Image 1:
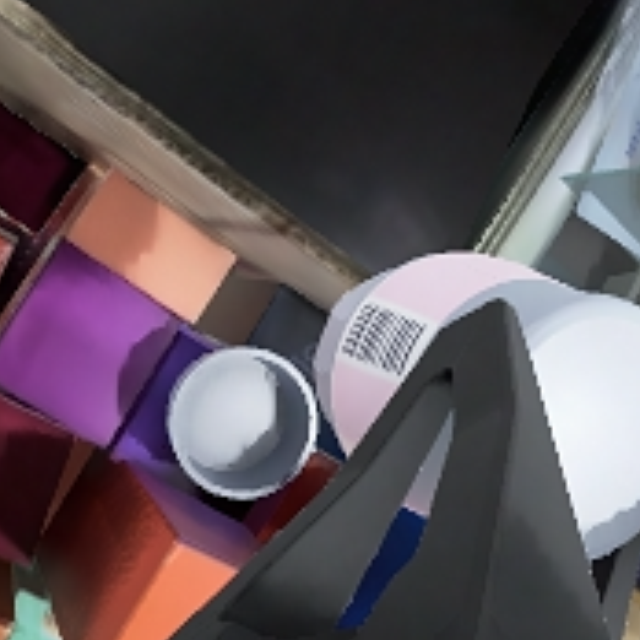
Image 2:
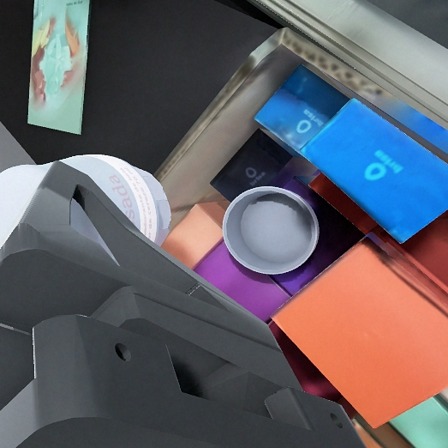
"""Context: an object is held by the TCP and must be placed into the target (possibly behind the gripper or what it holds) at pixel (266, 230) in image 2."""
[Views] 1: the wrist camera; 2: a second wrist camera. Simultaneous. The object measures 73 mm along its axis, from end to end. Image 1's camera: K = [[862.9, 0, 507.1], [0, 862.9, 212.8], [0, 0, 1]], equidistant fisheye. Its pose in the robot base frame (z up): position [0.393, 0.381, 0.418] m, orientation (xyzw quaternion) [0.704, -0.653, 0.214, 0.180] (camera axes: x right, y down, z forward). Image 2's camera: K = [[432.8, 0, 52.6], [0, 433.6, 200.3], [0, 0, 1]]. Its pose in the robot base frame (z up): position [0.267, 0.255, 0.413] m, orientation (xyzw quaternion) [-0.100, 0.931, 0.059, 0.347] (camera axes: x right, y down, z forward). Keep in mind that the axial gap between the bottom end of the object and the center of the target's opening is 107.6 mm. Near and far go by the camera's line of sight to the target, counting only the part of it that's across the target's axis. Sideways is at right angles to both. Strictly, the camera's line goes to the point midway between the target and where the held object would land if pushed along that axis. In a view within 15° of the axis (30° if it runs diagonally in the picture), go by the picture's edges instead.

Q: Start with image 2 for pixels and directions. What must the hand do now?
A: Move the object 23.0 mm toward the bottom of the picture and 28.6 mm to the near side. Then push it straight in.
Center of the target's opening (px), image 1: (246, 424)
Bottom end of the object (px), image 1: (406, 363)
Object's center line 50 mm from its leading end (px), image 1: (521, 408)
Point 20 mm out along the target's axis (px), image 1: (262, 436)
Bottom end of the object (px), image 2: (125, 214)
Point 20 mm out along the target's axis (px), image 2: (256, 233)
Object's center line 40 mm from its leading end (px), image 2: (75, 222)
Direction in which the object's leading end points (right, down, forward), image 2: [0.63, -0.06, 0.78]
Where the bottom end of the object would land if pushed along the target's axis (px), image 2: (212, 203)
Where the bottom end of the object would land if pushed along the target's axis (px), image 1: (272, 322)

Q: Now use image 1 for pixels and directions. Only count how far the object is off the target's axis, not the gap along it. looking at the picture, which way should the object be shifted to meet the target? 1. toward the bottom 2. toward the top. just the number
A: 1

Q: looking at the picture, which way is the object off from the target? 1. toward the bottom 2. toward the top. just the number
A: 2

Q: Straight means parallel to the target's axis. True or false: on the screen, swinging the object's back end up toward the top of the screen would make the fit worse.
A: False

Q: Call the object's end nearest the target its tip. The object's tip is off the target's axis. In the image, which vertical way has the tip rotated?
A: Up
